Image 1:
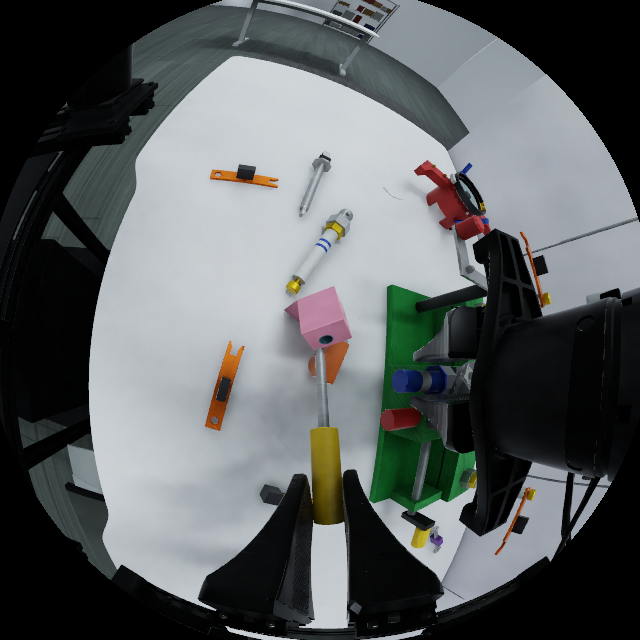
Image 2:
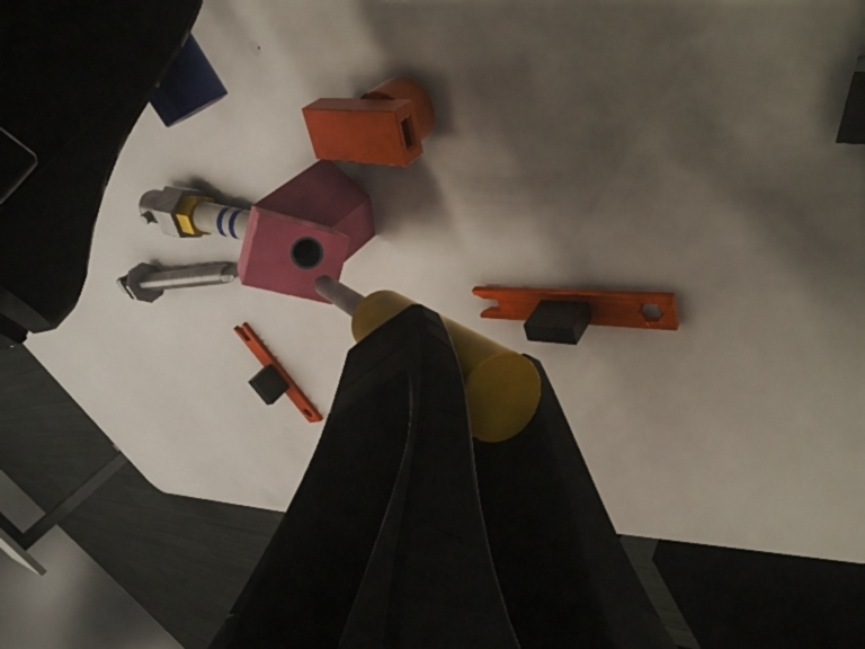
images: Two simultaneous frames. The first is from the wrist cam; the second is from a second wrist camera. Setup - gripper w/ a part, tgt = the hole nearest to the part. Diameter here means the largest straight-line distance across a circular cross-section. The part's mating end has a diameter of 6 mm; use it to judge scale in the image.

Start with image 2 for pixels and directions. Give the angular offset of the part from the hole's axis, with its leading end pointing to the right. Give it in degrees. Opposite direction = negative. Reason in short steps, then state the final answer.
Leading end at (318, 281)
50 mm back along its center line: (380, 321)
If it were straight, that would be at (355, 322)
The difference has a component of 25.4 px to the right
At about 4.35 px/mm, that's 25.4 / 4.35 = 5.8 mm
Its rear end leans asin(5.8 / 50) = 7° that way, so its leading end points to the left
Answer: -7

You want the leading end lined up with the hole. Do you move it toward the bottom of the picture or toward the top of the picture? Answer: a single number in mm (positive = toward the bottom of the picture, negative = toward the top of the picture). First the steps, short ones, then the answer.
Leading end at (318, 281), hole at (307, 253)
Gap along the axis ≈ 9.3 mm
Pushed straight in, it lands at (313, 276)
Its miss has a component of 23.4 px toward the bottom of the picture
Scale that way ≈ 3.21 px/mm
Offset = 23.4 / 3.21 = 7.3 mm
Answer: -7.3
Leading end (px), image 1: (319, 347)
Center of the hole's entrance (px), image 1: (326, 339)
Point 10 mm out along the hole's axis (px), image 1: (328, 352)
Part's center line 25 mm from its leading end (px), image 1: (321, 385)
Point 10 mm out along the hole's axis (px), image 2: (312, 257)
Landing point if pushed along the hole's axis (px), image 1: (317, 336)
